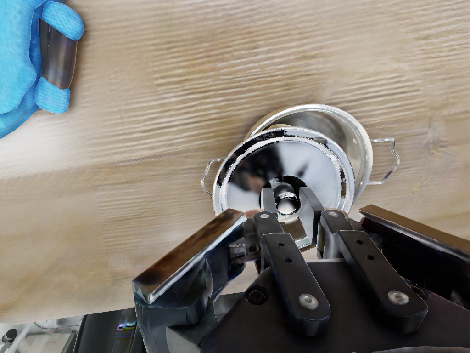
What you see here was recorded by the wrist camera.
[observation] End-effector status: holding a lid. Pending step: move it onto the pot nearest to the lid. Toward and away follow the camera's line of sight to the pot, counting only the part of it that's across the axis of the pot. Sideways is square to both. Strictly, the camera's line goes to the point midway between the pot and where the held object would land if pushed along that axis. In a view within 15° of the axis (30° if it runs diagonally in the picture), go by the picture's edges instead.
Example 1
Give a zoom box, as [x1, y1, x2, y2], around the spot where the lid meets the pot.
[120, 10, 400, 290]
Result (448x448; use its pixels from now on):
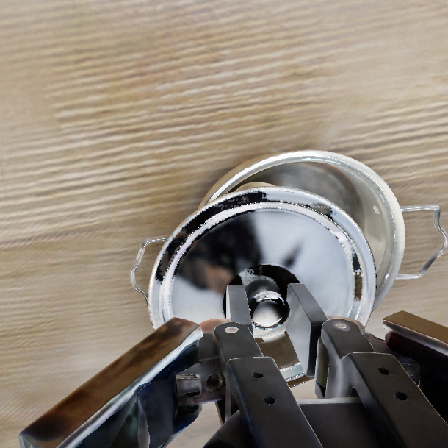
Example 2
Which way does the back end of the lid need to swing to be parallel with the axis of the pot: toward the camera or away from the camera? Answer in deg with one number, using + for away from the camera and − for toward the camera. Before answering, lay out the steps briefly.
If it were straight, the lid would be seen about 34° from end-on
It's seen about 29° from end-on
Its back end leans 34 - 29 = 5° toward the camera, so its leading end points away from the camera
=> 5
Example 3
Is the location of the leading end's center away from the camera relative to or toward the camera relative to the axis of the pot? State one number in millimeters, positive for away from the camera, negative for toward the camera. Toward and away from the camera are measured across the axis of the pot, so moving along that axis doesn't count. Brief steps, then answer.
Leading end at [261, 298], pot at [293, 265]
Gap along the axis ≈ 6.1 mm
Pushed straight on, it lands at [257, 291]
Its miss has a component of 5.6 px away from the camera
Scale that way ≈ 1.91 px/mm
Offset = 5.6 / 1.91 = 2.9 mm
=> 2.9
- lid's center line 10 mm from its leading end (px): [266, 309]
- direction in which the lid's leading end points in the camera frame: [-0.03, -0.37, 0.93]
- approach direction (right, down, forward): [-0.07, -0.45, 0.89]
